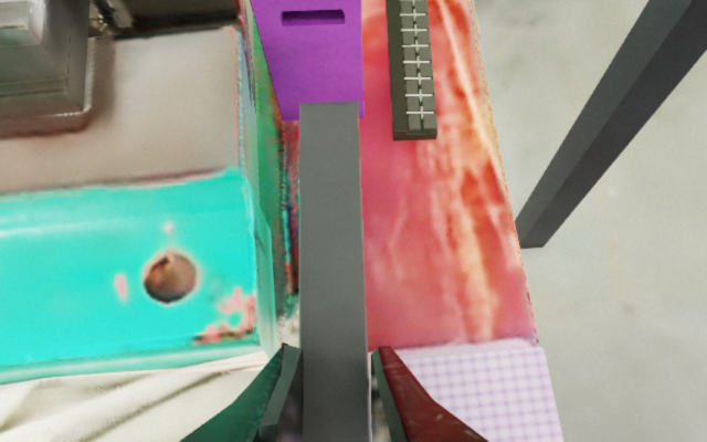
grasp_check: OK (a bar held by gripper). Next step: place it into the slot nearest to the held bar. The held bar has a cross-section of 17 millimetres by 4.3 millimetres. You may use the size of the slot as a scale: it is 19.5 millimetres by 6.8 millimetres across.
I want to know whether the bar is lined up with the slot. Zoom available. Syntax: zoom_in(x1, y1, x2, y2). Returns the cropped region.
zoom_in(170, 0, 550, 380)
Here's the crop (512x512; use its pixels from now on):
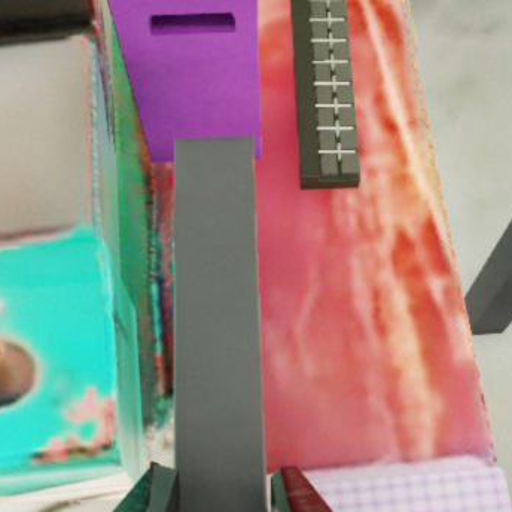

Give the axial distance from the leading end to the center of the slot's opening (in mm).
28.9

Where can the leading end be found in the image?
(214, 139)

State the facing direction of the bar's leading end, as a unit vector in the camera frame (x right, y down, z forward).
[-0.03, -0.93, 0.36]

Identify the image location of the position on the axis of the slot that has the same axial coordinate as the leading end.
(191, 135)

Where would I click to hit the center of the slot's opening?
(192, 24)

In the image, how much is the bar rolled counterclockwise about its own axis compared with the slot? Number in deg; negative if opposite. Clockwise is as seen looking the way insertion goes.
-1

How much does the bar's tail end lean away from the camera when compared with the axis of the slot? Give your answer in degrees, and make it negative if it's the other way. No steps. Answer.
-1

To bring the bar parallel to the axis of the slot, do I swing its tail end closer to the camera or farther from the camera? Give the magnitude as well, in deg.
1° farther

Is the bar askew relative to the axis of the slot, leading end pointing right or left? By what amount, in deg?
0°

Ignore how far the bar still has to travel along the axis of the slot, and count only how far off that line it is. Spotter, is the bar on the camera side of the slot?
No

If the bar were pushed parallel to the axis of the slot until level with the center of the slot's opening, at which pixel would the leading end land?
(213, 28)

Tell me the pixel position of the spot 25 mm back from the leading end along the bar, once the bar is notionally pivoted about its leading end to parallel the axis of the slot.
(215, 245)
